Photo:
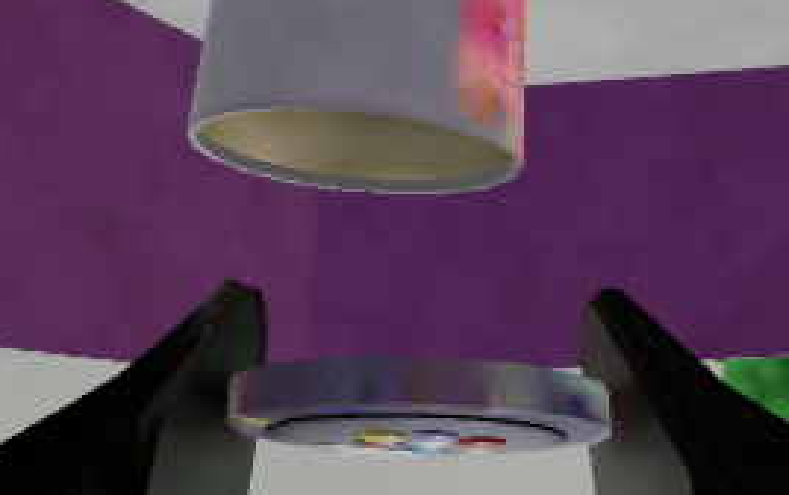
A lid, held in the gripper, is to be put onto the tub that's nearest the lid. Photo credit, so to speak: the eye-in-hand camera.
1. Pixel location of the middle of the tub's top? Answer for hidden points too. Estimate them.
(354, 156)
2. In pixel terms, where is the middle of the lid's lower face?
(415, 393)
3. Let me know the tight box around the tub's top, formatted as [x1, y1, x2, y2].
[249, 127, 459, 182]
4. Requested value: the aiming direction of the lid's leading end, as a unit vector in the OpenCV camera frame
[0.03, -0.94, 0.33]
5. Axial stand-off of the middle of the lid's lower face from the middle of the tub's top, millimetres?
29.9 mm
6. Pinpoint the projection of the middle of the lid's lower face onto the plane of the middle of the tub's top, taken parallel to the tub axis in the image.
(434, 164)
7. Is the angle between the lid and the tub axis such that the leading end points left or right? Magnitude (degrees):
3.5° left
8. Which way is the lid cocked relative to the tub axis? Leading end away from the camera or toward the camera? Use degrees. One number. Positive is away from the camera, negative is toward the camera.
8.0
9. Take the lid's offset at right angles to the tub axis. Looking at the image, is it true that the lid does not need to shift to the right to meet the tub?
Yes
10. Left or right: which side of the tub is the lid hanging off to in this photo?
right
